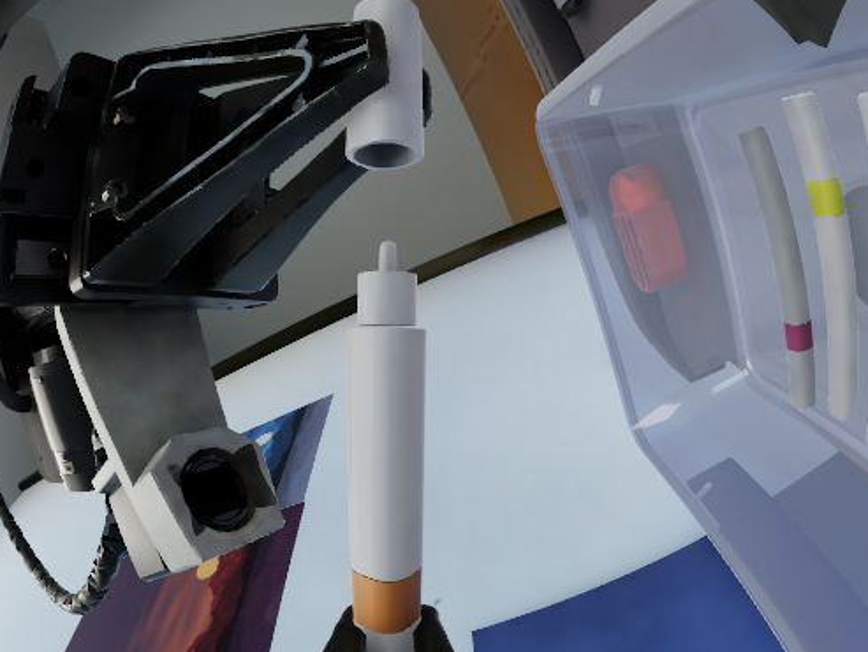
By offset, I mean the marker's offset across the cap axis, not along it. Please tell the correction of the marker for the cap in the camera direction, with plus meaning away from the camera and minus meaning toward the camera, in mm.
-2.5 mm
